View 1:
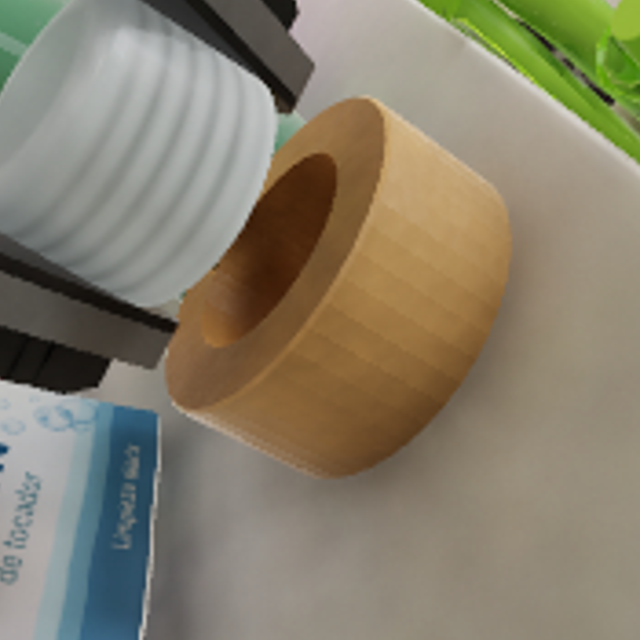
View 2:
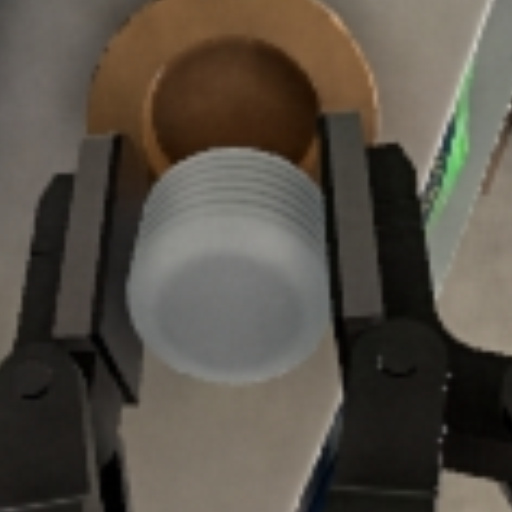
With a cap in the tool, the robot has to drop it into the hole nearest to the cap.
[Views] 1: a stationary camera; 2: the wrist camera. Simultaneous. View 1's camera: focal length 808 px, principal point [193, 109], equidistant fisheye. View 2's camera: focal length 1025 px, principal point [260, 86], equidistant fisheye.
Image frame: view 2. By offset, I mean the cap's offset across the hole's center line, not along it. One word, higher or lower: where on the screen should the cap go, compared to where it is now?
higher
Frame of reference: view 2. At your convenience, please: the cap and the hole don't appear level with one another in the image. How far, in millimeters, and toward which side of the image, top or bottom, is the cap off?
Toward the bottom, 13.7 mm
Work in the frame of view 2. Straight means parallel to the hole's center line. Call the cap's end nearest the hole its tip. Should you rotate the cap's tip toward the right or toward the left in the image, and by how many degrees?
Toward the left, 2°
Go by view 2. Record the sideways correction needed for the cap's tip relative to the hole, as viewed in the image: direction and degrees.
Left, 2°
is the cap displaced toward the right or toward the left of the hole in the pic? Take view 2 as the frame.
toward the right
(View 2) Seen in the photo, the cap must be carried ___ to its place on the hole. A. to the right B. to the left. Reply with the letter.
B
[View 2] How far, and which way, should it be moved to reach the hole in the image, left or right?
1.5 mm left
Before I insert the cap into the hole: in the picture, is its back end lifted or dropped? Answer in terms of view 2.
Dropped
